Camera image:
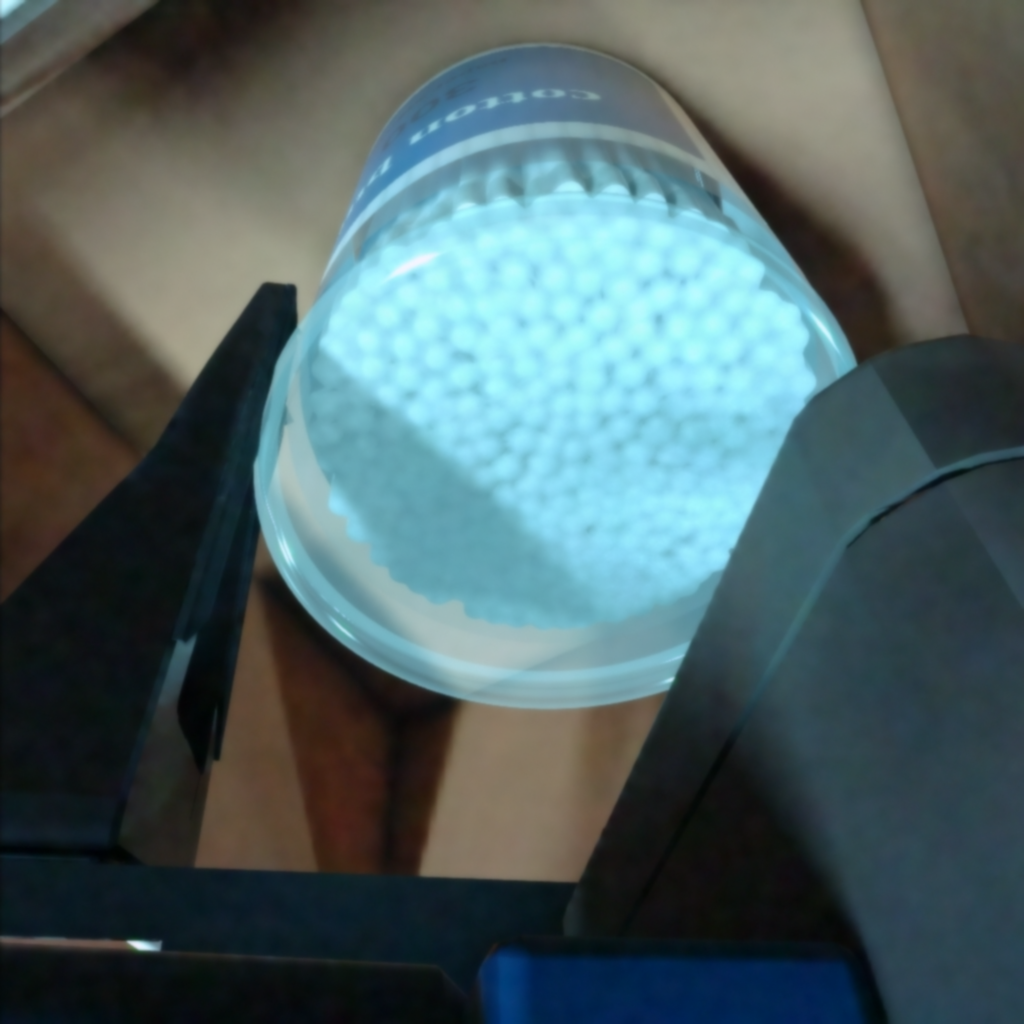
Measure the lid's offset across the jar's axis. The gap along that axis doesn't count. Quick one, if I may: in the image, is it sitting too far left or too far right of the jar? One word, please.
left
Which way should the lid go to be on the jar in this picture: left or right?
right
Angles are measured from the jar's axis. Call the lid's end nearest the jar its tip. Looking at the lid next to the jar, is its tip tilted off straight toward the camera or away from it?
Its tip is tilted off toward the camera.
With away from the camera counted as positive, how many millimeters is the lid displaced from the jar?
3 mm
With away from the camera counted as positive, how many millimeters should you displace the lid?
-3 mm
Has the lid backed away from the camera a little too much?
Yes
